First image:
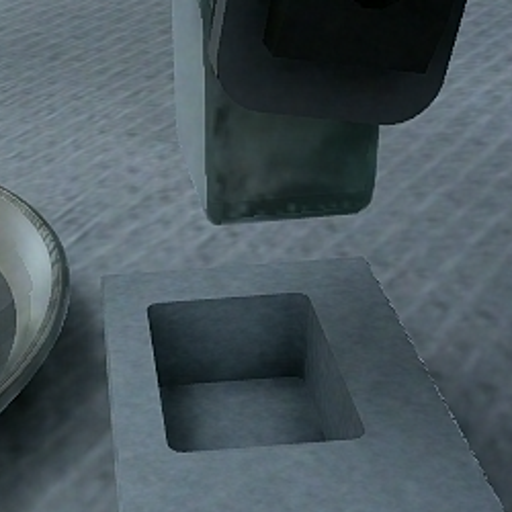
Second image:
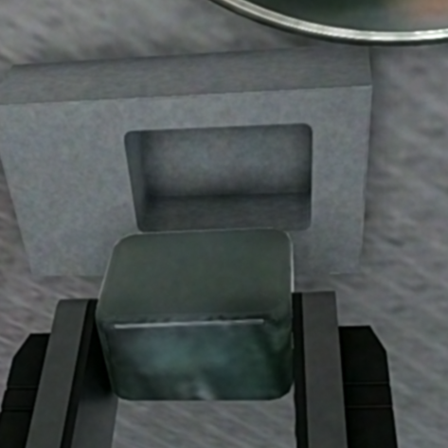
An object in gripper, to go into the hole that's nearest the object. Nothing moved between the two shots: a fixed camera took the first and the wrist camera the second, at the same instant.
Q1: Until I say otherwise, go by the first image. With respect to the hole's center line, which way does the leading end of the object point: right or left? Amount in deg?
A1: 0°
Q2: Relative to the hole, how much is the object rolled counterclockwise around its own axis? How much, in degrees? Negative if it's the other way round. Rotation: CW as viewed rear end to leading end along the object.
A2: +1
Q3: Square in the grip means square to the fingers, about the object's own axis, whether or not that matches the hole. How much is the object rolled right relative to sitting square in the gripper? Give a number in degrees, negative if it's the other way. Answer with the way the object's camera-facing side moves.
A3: +1
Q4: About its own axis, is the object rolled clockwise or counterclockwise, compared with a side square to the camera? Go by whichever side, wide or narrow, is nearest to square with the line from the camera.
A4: Counterclockwise
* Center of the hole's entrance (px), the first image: (245, 363)
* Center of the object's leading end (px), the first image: (265, 178)
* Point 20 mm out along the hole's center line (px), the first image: (246, 228)
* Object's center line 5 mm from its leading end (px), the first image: (266, 138)
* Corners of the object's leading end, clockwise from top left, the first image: (176, 143), (313, 131), (373, 220), (207, 235)
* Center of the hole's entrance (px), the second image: (219, 182)
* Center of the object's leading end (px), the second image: (206, 269)
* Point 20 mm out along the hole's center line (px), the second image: (210, 238)
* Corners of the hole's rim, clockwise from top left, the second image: (122, 131), (312, 122), (311, 230), (138, 233)
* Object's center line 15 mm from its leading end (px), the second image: (199, 322)
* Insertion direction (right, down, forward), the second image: [0.15, -0.68, 0.72]
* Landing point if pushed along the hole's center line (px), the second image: (219, 191)
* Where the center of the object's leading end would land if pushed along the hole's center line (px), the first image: (261, 363)
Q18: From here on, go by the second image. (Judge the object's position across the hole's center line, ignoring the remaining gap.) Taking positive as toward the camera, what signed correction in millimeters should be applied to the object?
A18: +2.2 mm
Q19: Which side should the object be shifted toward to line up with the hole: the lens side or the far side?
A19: the lens side
